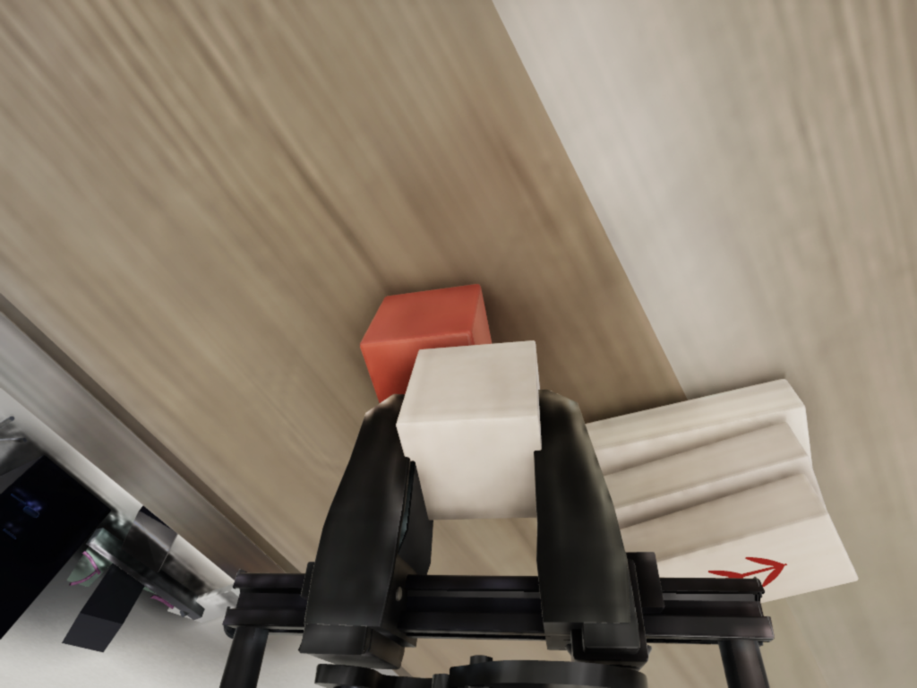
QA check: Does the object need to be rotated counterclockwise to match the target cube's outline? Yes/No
Yes

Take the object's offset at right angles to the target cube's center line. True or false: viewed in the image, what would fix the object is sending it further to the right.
False
